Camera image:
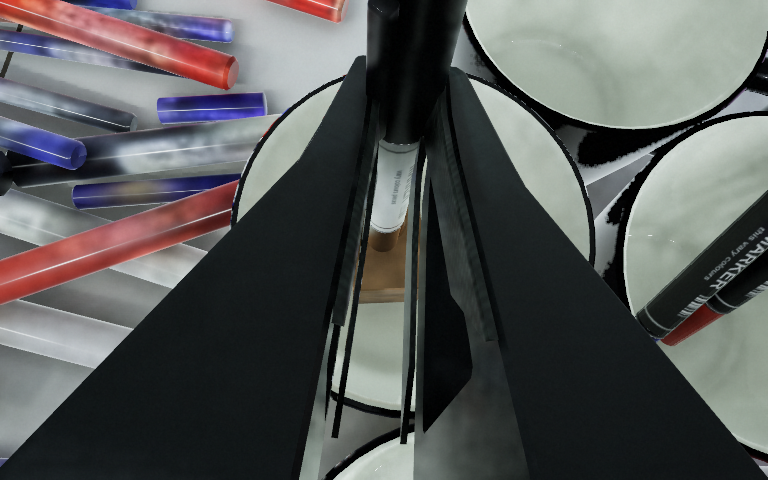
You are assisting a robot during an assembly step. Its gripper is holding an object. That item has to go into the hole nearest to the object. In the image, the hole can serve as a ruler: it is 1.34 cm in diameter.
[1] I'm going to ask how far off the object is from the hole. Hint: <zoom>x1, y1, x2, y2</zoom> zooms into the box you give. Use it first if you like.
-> <zoom>310, 200, 430, 320</zoom>
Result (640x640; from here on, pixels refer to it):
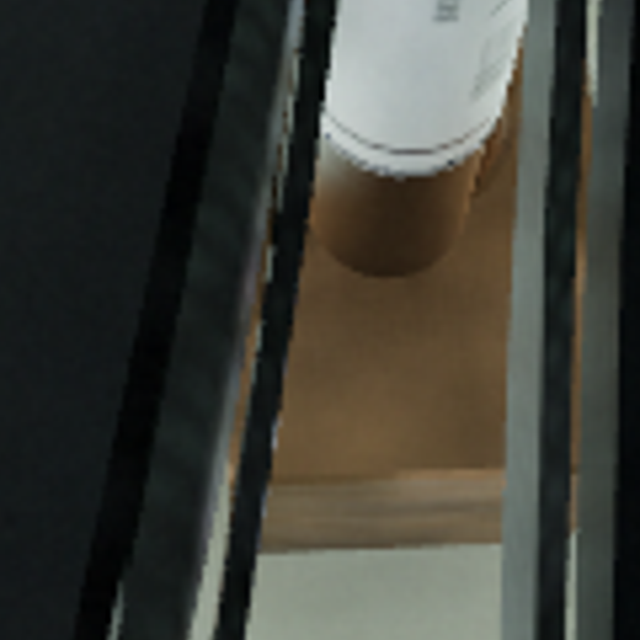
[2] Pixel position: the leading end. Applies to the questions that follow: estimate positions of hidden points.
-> (386, 201)
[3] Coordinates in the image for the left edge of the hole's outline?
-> (297, 109)
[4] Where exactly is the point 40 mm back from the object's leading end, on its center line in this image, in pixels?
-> (415, 11)
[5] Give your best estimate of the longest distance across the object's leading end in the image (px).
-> 162 px
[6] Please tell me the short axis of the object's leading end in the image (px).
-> 155 px
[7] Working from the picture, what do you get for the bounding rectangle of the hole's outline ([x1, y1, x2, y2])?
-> [298, 10, 508, 212]
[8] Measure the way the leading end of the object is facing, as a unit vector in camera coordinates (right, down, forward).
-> [-0.04, 0.24, 0.97]
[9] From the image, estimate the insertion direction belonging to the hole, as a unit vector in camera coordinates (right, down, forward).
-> [-0.04, 0.24, 0.97]
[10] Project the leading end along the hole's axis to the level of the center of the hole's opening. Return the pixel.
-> (385, 211)
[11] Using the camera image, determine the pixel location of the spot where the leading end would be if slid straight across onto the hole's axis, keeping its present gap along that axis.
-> (405, 99)
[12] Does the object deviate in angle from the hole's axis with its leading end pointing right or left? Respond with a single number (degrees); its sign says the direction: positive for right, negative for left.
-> 0
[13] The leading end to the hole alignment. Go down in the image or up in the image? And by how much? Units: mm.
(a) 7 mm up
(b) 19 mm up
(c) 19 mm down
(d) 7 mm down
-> a
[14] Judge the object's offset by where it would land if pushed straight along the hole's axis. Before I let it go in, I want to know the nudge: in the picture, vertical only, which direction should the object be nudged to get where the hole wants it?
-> Up
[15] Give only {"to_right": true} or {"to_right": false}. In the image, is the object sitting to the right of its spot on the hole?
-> {"to_right": false}
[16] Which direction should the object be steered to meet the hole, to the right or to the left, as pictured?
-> It should be steered to the right.
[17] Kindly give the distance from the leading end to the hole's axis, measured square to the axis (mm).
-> 7 mm
